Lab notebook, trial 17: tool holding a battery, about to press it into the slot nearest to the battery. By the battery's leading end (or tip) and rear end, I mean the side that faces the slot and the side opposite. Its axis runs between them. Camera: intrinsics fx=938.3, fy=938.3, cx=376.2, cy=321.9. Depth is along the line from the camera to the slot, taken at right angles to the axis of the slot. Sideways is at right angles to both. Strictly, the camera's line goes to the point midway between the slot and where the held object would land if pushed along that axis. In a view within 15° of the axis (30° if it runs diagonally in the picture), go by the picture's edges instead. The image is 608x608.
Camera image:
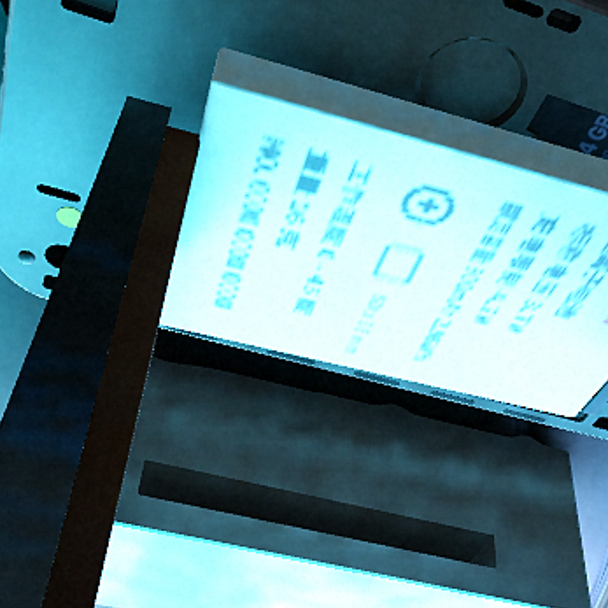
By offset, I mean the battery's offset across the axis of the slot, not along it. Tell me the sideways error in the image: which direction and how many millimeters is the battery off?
Left, 4.1 mm
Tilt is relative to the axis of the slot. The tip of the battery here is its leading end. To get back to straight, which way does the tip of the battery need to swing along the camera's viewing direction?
Toward the camera
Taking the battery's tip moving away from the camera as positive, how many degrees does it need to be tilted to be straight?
-4.2°
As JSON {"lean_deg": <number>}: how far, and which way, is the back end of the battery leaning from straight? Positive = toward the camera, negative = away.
{"lean_deg": 4.2}
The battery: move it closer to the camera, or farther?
Farther
